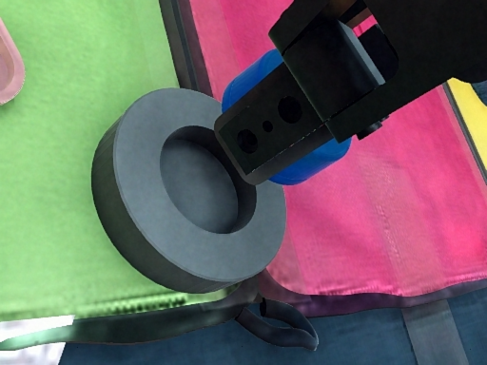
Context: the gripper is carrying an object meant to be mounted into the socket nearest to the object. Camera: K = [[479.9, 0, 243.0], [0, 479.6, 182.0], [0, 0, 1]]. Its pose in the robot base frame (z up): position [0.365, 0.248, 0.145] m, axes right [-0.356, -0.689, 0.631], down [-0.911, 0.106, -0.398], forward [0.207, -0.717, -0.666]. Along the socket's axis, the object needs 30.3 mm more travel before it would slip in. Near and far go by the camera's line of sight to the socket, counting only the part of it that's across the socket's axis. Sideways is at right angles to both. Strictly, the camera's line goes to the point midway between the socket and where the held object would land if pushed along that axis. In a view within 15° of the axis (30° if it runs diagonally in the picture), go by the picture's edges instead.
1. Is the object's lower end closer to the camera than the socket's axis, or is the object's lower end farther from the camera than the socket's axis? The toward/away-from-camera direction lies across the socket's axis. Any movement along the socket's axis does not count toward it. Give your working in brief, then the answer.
Leading end at (269, 130), socket at (211, 178)
Gap along the axis ≈ 30.3 mm
Pushed straight in, it lands at (214, 169)
Its miss has a component of 7.7 px farther from the camera
Scale that way ≈ 1.89 px/mm
Offset = 7.7 / 1.89 = 4.1 mm
So: farther

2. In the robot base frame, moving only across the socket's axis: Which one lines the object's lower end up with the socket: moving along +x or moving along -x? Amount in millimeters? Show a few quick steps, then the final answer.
Move down in the image ≈ 2.0 mm, along [-0.94, -0.34, 0.00]
Move farther from the camera ≈ -4.1 mm, along [0.34, -0.94, 0.00]
x: 2.0 × -0.94 + -4.1 × 0.34 = -3.3 mm
So: 3.3 mm -x

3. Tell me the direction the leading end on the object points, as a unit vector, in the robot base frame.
[0.00, -0.01, -1.00]

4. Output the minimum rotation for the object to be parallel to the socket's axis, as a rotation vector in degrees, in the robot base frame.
[0, 0, 0]

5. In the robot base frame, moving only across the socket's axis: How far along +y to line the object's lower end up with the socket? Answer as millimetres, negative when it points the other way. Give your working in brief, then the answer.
Move down in the image ≈ 2.0 mm, along [-0.94, -0.34, 0.00]
Move farther from the camera ≈ -4.1 mm, along [0.34, -0.94, 0.00]
y: 2.0 × -0.34 + -4.1 × -0.94 = 3.2 mm
So: 3.2

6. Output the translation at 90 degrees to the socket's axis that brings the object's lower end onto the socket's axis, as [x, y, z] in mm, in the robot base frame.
[-3.3, 3.1, 0.0]
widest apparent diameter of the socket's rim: 118 px
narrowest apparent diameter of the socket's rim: 84 px
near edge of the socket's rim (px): (173, 204)
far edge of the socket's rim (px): (242, 155)
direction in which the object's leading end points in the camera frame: [-0.62, 0.40, 0.67]
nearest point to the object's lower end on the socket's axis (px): (266, 140)
